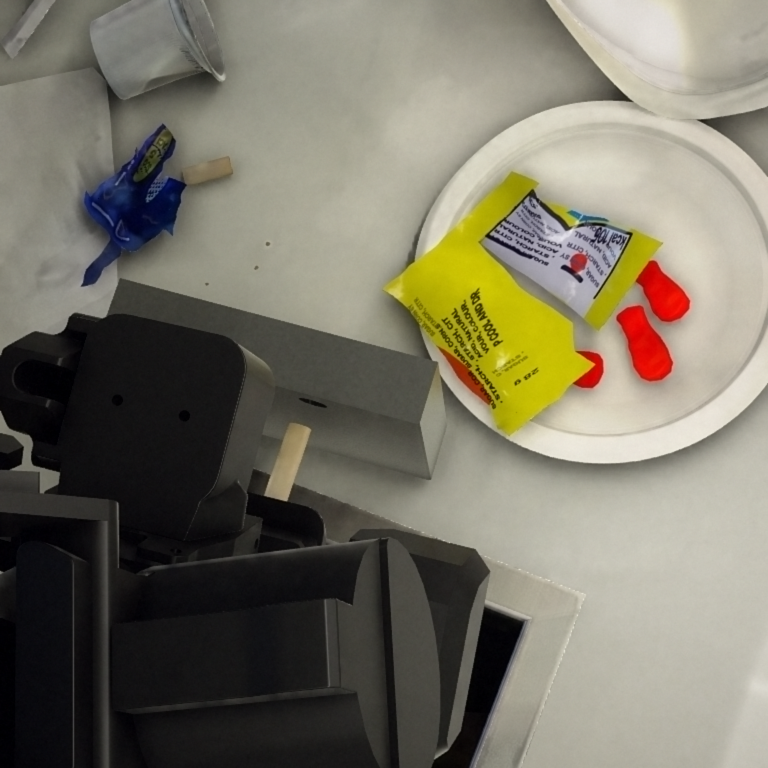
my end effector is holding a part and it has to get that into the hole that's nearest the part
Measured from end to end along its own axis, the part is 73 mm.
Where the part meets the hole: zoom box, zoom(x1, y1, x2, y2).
zoom(210, 370, 380, 540)
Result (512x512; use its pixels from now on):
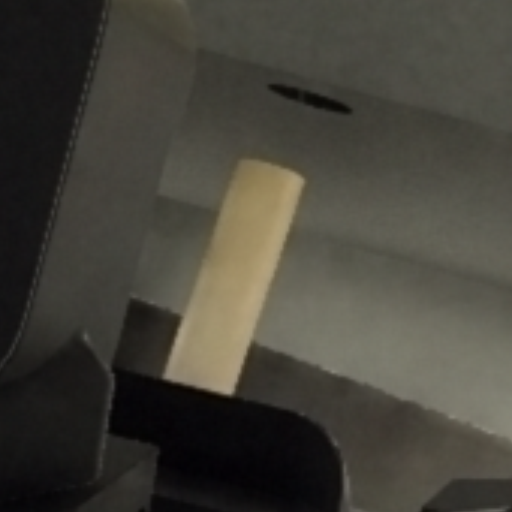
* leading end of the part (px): (271, 171)
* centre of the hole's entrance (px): (310, 98)
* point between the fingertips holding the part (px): (161, 454)
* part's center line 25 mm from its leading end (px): (205, 362)
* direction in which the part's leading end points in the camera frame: [0.29, -0.88, 0.37]
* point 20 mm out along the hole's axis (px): (259, 257)
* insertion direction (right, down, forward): [0.29, -0.93, 0.25]
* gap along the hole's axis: 9.0 mm
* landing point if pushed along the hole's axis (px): (293, 100)
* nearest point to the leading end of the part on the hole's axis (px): (287, 169)
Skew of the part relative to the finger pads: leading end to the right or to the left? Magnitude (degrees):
0°
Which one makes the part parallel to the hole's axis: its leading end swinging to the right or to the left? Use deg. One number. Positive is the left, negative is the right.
1
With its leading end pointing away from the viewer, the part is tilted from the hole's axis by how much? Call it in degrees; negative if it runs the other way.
7
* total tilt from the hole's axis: 7°
